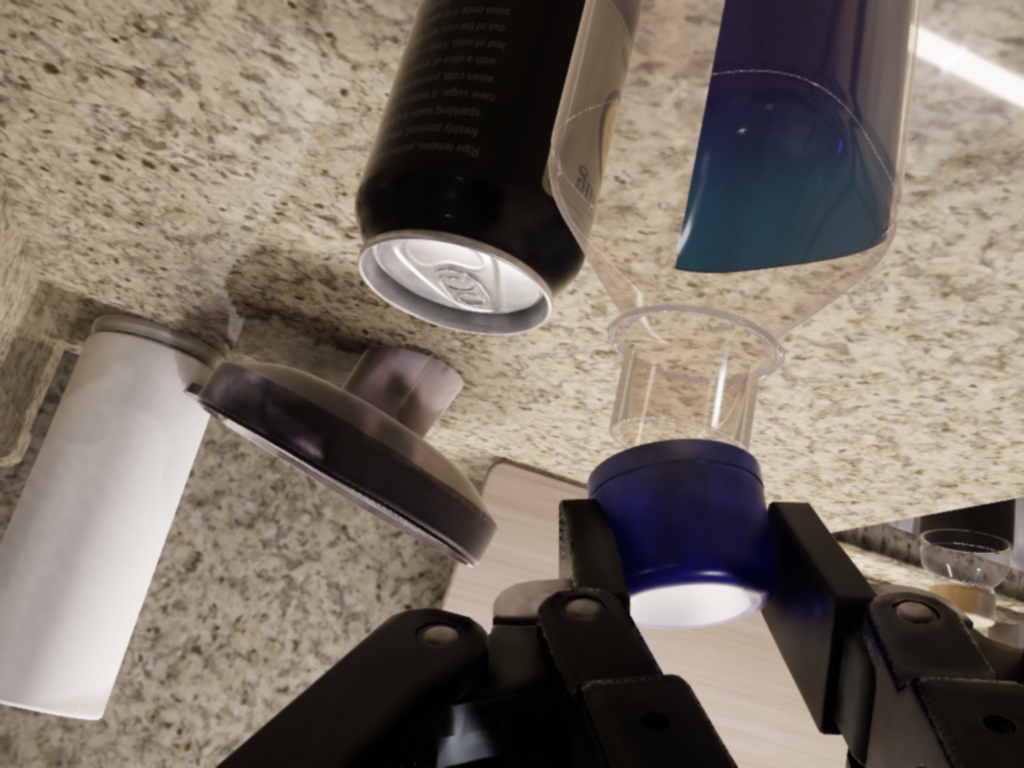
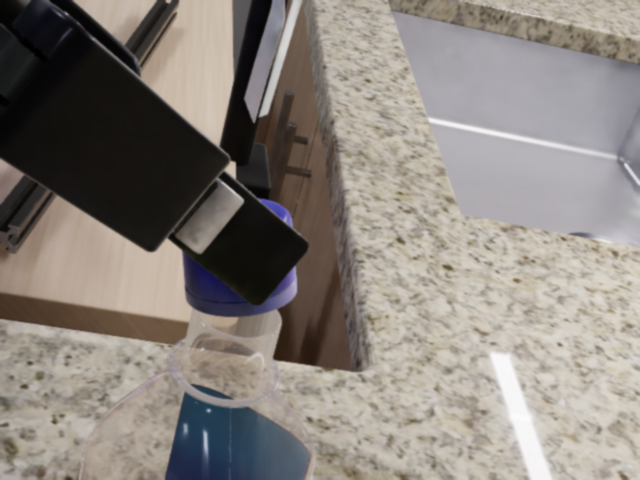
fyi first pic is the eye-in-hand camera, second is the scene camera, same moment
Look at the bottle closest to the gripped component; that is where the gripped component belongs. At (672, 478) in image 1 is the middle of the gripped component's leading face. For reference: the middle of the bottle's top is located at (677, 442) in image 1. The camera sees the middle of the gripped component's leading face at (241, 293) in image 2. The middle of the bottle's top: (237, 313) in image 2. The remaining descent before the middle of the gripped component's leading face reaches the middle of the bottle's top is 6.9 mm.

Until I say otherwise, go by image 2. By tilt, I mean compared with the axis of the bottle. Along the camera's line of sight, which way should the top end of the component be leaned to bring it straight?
Toward the camera
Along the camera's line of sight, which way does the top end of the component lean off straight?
Away from the camera
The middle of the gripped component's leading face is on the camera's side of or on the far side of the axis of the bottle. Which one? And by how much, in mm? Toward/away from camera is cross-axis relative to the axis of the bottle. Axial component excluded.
0.1 mm to the far side
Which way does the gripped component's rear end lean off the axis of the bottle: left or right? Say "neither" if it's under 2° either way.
Left
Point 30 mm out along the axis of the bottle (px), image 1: (648, 607)
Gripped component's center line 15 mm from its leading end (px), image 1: (682, 558)
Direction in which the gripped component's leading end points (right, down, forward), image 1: [-0.02, -0.85, 0.53]
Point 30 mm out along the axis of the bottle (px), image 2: (260, 222)
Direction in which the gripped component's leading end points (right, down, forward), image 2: [0.04, 0.93, 0.37]
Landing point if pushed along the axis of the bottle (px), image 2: (236, 313)
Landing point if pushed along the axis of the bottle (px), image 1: (679, 442)
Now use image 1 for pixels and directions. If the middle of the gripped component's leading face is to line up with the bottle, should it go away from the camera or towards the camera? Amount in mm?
0.2 mm away
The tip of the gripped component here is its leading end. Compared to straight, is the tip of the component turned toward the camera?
No
